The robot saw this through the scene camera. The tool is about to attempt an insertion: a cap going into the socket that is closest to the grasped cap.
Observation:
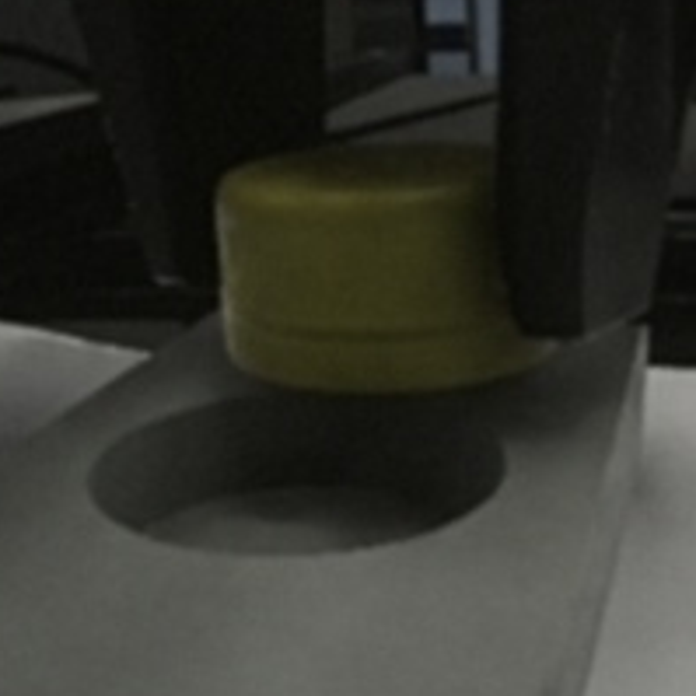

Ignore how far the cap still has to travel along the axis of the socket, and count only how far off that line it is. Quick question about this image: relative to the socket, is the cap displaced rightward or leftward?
It's displaced rightward.
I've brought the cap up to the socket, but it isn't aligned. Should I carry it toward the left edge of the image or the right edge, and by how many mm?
The left edge, 9 mm
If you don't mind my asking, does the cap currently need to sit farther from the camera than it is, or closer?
closer
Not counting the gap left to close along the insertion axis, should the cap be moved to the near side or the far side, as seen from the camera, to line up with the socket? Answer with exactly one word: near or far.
near
